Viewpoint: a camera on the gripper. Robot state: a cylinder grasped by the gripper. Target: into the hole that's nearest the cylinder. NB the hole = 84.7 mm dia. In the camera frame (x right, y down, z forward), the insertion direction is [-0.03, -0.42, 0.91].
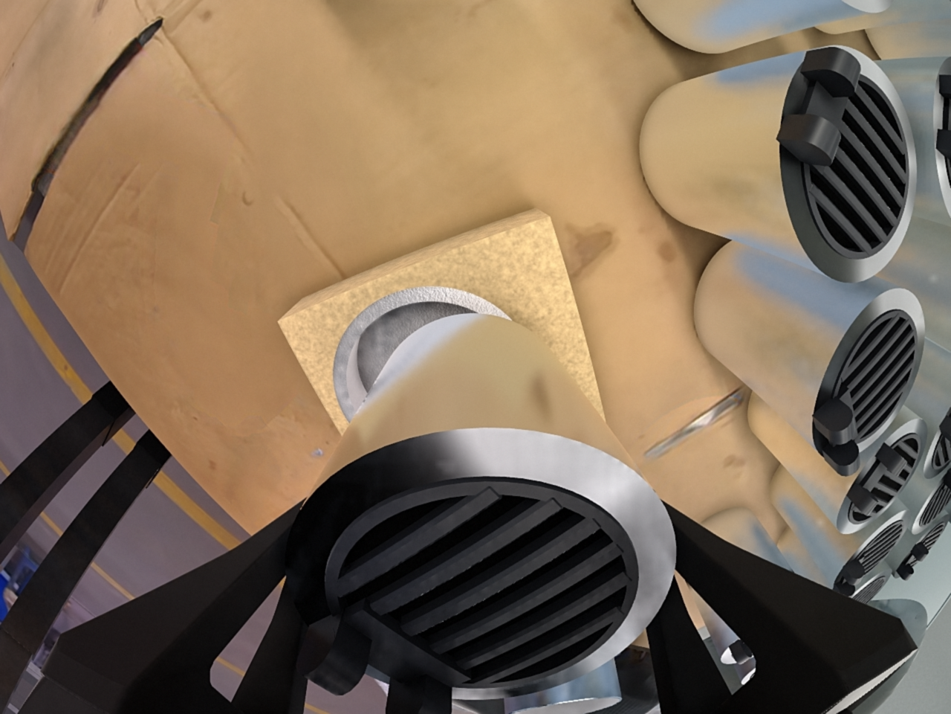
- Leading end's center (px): [473, 410]
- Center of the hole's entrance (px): [433, 386]
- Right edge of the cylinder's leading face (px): [568, 412]
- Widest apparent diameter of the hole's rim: 176 px
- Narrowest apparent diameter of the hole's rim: 154 px
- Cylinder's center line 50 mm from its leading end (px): [476, 469]
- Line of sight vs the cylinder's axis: 23 deg
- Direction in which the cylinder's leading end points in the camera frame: [-0.02, -0.27, 0.96]
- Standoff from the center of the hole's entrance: 22.9 mm
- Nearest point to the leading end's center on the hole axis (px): [430, 412]
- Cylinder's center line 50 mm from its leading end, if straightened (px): [476, 489]

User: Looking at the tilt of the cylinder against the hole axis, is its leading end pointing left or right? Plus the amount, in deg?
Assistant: Right, 1 deg

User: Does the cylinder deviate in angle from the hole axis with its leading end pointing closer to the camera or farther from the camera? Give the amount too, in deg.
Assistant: Farther, 10 deg

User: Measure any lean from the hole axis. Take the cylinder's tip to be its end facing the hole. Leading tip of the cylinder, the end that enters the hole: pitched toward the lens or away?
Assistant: Away

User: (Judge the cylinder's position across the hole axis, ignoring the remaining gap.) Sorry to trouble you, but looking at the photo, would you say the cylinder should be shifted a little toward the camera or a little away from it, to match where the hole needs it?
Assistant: away

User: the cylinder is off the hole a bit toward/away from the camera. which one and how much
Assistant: toward, 2.3 mm
